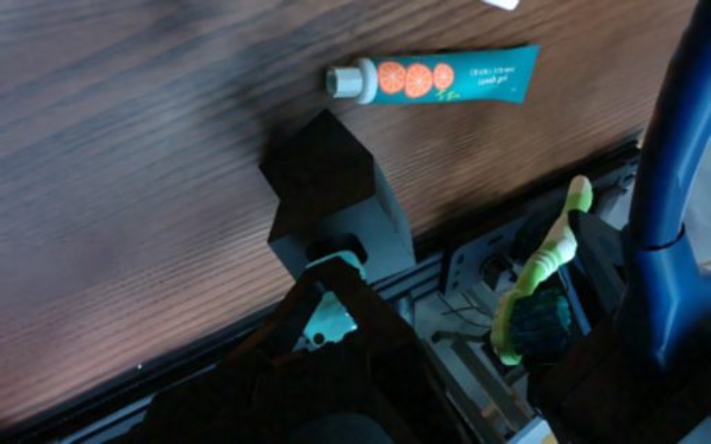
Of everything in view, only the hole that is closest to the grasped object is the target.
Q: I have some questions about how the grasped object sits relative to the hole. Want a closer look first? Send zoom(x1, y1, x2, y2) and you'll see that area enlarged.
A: zoom(240, 190, 390, 340)
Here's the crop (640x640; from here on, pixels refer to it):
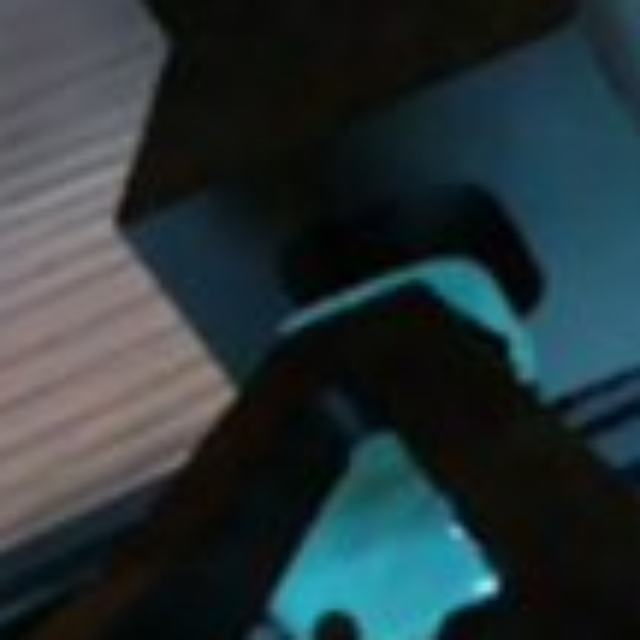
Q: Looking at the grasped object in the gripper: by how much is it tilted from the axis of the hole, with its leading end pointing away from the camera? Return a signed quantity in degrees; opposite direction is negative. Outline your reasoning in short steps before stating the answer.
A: If it were straight, the grasped object would be seen about 37° from end-on
It's seen about 37° from end-on
Its rear end leans 37 - 37 = 0°
Answer: 0
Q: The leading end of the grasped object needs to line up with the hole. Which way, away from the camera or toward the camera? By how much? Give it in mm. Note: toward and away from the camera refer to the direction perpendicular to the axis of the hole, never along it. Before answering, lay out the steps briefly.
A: Leading end at (408, 331), hole at (414, 281)
Gap along the axis ≈ 1.9 mm
Pushed straight in, it lands at (409, 320)
Its miss has a component of 38.7 px away from the camera
Scale that way ≈ 8.23 px/mm
Offset = 38.7 / 8.23 = 4.7 mm
Answer: Toward, 4.7 mm
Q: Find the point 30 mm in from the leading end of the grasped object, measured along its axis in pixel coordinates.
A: (395, 545)
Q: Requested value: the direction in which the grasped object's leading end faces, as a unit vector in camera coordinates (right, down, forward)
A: [0.00, -0.52, 0.86]
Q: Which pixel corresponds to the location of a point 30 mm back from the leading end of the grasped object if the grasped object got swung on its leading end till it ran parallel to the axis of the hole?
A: (391, 546)
